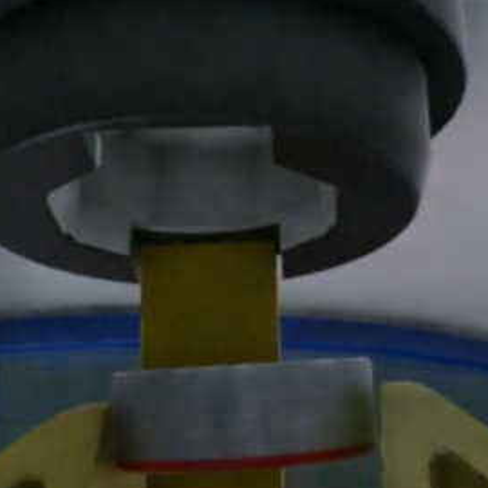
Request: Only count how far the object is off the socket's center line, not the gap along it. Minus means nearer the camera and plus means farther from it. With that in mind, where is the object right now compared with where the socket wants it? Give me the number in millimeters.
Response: -2.8 mm

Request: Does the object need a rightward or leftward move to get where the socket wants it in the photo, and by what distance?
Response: Leftward, 4.1 mm

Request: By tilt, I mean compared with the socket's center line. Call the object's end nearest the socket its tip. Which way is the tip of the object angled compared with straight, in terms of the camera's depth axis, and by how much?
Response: Toward the camera, 16°

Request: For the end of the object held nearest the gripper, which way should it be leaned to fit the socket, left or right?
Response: left

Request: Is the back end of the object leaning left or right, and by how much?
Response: Right, 3°

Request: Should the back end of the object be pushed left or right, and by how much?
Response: Left, 3°
